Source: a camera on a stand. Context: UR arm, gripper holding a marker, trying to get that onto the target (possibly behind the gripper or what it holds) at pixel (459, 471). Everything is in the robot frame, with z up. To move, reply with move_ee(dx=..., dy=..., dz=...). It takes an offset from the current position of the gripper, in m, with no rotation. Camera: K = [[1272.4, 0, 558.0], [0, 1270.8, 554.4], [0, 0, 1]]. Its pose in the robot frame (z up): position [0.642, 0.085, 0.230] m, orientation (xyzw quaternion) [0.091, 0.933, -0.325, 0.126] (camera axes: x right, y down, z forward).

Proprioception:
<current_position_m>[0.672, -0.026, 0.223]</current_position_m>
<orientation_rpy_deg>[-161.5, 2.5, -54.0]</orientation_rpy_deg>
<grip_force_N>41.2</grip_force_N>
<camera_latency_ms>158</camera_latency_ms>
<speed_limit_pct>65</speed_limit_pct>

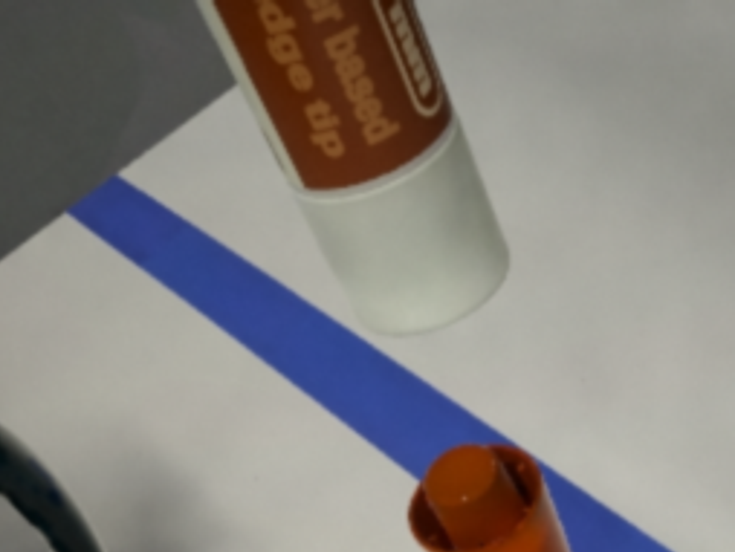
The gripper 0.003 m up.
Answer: move_ee(dx=0.000, dy=0.000, dz=0.003)
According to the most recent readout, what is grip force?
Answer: 41.2 N
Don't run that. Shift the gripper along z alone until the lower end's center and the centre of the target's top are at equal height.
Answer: move_ee(dx=0.000, dy=0.000, dz=-0.030)
